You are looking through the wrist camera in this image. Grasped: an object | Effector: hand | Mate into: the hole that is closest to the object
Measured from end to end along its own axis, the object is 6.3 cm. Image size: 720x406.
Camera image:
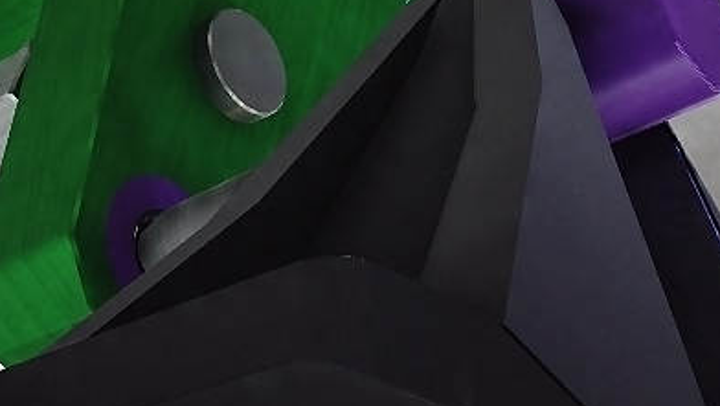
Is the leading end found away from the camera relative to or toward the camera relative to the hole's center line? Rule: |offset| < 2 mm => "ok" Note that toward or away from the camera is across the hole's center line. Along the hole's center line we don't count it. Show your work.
Leading end at x=156, y=256, hole at x=166, y=255
Gap along the axis ≈ 2.6 mm
Pushed straight in, it lands at x=138, y=264
Its miss has a component of 29.3 px toward the camera
Scale that way ≈ 6.19 px/mm
Offset = 29.3 / 6.19 = 4.7 mm
Answer: toward
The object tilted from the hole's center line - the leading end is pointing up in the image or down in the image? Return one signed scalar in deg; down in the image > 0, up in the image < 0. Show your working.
Leading end at x=156, y=256
50 mm back along its center line: x=563, y=71
If it were straight, that would be at x=562, y=74
The difference has a component of 2.7 px up in the image
At about 11.65 px/mm, that's 2.7 / 11.65 = 0.2 mm
Its back end leans asin(0.2 / 50) = 0° that way
Answer: 0
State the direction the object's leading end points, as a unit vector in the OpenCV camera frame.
[-0.75, 0.40, 0.54]
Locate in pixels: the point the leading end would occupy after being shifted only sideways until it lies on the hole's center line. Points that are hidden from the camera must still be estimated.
x=184, y=247
